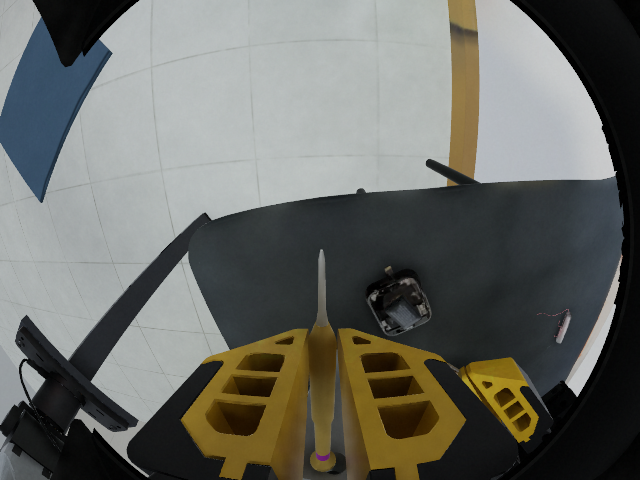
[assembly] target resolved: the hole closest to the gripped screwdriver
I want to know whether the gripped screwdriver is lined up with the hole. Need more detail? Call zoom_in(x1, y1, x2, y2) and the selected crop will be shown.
zoom_in(270, 380, 370, 480)
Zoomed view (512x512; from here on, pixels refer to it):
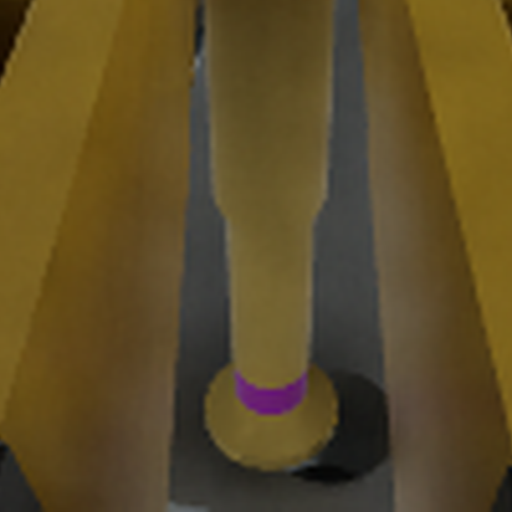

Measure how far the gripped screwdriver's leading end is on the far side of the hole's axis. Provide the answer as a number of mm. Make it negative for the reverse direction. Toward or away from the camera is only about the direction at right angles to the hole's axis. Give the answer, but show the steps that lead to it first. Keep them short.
Leading end at x=271, y=418, hole at x=329, y=426
Gap along the axis ≈ 3.5 mm
Pushed straight in, it lands at x=271, y=428
Its miss has a component of 4.1 px toward the camera
Scale that way ≈ 7.76 px/mm
Offset = 4.1 / 7.76 = 0.5 mm
Answer: -0.5

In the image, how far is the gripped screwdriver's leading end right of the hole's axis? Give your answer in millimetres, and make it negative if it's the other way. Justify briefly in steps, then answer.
Leading end at x=271, y=418, hole at x=329, y=426
Gap along the axis ≈ 3.5 mm
Pushed straight in, it lands at x=271, y=428
Its miss has a component of 58.4 px left
Scale that way ≈ 9.17 px/mm
Offset = 58.4 / 9.17 = 6.4 mm
Answer: -6.4

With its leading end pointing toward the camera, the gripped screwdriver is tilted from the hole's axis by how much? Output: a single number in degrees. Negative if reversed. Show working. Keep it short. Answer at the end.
If it were straight, the gripped screwdriver would be seen about 20° from end-on
It's seen about 25° from end-on
Its rear end leans 25 - 20 = 5° away from the camera, so its leading end points toward the camera
Answer: 5

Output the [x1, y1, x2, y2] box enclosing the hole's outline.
[261, 369, 398, 484]

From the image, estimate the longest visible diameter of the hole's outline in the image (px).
136 px

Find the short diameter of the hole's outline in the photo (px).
115 px

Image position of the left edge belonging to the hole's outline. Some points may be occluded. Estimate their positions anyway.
x=261, y=424

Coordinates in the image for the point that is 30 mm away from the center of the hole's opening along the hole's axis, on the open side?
x=338, y=325

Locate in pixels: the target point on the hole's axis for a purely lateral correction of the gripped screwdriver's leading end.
x=330, y=416
